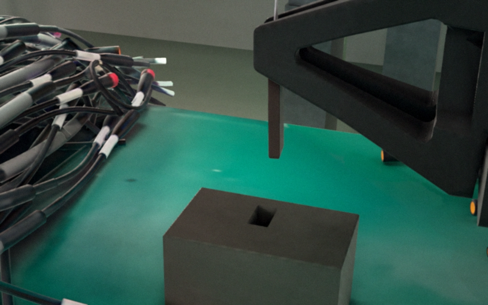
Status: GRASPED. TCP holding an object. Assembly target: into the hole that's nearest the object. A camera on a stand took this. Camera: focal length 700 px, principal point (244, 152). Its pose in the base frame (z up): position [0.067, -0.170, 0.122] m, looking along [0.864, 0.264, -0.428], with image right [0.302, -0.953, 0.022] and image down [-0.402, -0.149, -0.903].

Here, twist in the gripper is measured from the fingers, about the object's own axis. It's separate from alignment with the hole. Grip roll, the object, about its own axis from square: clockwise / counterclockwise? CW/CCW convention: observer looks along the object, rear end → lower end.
Counterclockwise
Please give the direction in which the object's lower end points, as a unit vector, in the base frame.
[0.01, -0.04, -1.00]
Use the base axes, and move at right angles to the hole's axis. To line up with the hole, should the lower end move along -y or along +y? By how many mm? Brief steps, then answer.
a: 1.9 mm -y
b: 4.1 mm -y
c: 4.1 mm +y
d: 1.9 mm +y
Move right ≈ -3.9 mm, along [0.25, -0.97, 0.00]
Move farther from the camera ≈ 1.2 mm, along [0.97, 0.25, 0.00]
y: -3.9 × -0.97 + 1.2 × 0.25 = 4.1 mm
Final answer: c
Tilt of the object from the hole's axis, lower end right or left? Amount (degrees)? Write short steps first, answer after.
Lower end at (276, 154)
50 mm back along its center line: (275, 14)
If it were straight, that would be at (282, 14)
The difference has a component of 6.8 px left
At about 3.1 px/mm, that's 6.8 / 3.1 = 2.2 mm
Its rear end leans asin(2.2 / 50) = 3° that way, so its lower end points right
Final answer: Right, 3 degrees
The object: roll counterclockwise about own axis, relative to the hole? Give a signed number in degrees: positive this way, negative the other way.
+6
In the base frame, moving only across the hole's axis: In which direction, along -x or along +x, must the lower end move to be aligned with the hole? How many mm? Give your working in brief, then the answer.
Move right ≈ -3.9 mm, along [0.25, -0.97, 0.00]
Move farther from the camera ≈ 1.2 mm, along [0.97, 0.25, 0.00]
x: -3.9 × 0.25 + 1.2 × 0.97 = 0.2 mm
Final answer: +x, 0.2 mm
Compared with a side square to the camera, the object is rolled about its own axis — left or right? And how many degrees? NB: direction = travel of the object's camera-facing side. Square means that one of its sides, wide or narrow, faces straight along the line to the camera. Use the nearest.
Left, 9 degrees
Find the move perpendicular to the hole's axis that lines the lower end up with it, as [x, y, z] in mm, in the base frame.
[0.2, 4.1, 0.0]
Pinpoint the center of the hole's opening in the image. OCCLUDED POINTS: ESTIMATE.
(262, 215)
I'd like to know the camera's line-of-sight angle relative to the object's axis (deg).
65 degrees
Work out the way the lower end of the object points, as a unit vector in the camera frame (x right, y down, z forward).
[0.02, 0.91, 0.42]
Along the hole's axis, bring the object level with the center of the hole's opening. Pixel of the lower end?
(273, 218)
